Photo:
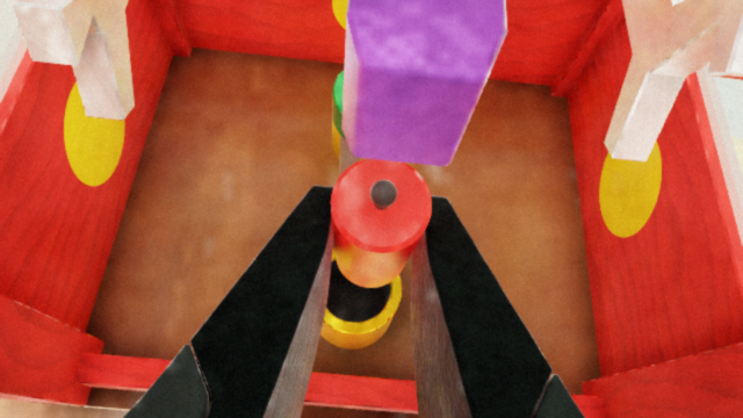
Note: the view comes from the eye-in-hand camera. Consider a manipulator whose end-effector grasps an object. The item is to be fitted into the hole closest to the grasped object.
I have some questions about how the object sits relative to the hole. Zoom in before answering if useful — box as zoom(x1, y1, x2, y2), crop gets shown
zoom(210, 100, 500, 390)
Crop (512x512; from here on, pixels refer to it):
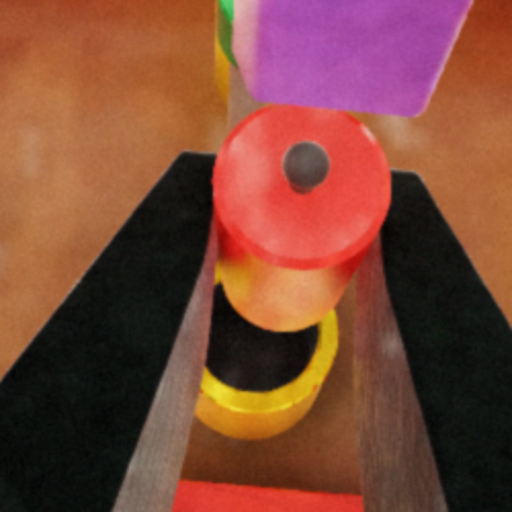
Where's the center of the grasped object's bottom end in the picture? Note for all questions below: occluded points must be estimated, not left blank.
(283, 270)
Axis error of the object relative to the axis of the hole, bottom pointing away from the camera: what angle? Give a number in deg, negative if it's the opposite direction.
8
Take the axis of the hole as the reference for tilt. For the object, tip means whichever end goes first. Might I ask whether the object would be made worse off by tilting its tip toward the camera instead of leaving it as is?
No
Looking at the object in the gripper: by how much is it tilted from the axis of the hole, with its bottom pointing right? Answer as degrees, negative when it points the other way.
0
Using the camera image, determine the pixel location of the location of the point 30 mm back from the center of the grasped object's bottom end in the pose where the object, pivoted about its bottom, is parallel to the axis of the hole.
(310, 142)
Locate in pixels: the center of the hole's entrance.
(256, 329)
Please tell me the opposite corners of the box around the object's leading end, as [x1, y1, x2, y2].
[220, 210, 345, 332]
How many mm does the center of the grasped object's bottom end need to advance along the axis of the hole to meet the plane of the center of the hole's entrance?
10.6 mm
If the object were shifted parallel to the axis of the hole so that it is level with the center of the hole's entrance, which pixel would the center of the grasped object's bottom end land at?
(277, 299)
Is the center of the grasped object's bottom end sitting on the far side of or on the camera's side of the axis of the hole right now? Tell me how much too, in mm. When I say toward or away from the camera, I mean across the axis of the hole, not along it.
far side, 4.1 mm
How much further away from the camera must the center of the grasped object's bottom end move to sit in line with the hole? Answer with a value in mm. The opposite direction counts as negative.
-4.1
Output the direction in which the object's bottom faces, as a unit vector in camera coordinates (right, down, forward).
[-0.05, 0.30, 0.95]
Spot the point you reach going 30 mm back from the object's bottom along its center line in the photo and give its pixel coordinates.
(301, 187)
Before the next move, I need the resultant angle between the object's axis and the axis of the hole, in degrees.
8 degrees
